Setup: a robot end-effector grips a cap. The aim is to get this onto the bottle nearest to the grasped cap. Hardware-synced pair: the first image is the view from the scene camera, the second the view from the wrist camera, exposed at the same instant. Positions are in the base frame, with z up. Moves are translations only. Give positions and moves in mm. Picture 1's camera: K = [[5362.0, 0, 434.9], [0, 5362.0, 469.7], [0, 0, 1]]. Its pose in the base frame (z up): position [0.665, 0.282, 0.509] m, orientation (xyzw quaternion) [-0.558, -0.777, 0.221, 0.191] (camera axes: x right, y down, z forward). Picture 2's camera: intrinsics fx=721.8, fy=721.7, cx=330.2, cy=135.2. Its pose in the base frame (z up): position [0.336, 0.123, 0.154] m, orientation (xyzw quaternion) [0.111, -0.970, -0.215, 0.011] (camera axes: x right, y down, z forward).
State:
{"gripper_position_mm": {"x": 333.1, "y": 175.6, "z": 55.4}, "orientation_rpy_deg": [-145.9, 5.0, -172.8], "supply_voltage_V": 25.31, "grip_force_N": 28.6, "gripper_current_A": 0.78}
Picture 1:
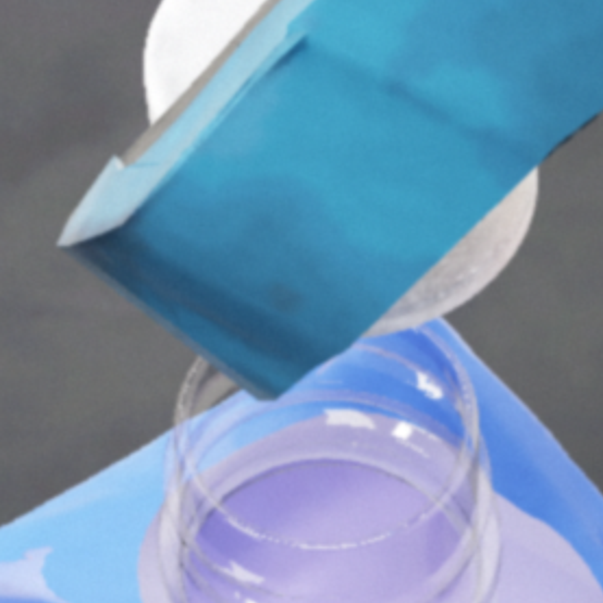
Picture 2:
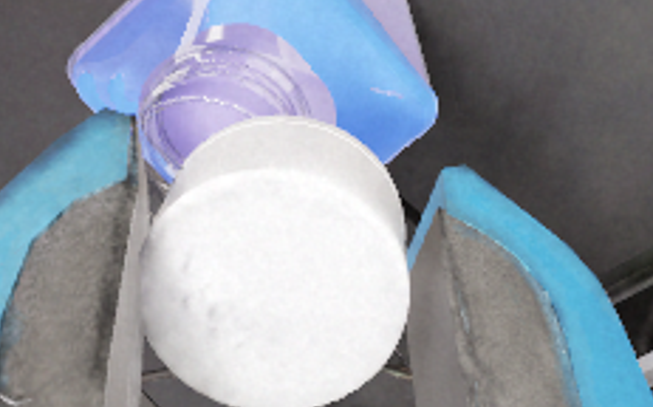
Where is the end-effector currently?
{"x": 333.1, "y": 175.6, "z": 55.4}
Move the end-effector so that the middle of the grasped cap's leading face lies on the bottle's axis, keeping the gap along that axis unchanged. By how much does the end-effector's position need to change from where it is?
{"x": 16.5, "y": 3.7, "z": 0.0}
